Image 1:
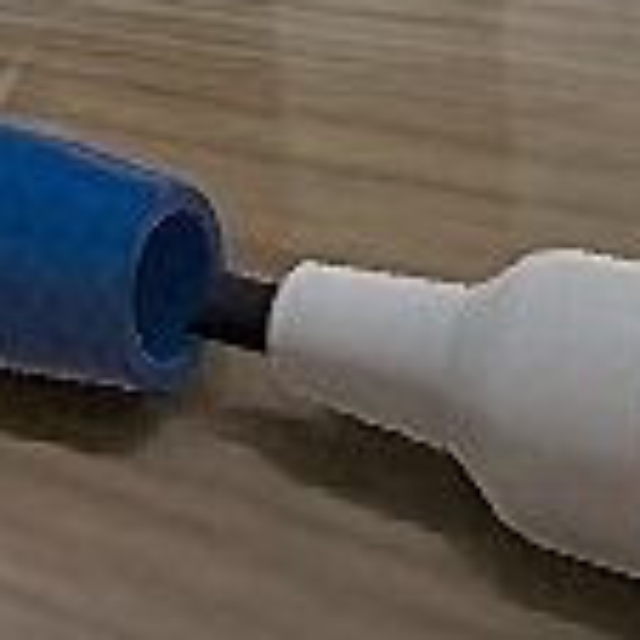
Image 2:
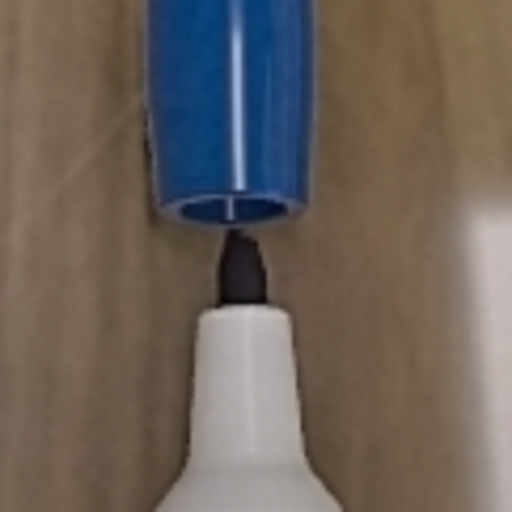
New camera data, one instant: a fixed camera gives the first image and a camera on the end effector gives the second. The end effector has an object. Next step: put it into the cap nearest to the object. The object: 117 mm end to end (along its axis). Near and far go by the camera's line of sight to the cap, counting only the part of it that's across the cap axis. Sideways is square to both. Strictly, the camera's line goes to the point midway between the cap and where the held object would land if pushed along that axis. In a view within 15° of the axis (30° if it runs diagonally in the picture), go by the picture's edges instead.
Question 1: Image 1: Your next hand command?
It's lined up and straight, so guide it straight in.
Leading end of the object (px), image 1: [187, 310]
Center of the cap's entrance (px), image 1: [174, 286]
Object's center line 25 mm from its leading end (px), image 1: [521, 399]
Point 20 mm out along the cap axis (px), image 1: [432, 352]
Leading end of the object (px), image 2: [236, 222]
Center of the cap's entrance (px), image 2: [233, 211]
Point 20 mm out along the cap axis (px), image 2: [237, 434]
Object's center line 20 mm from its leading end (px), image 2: [240, 444]
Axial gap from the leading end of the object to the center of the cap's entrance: 0.8 mm
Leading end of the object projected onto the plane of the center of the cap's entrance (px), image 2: [236, 215]
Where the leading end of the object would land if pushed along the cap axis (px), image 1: [179, 307]
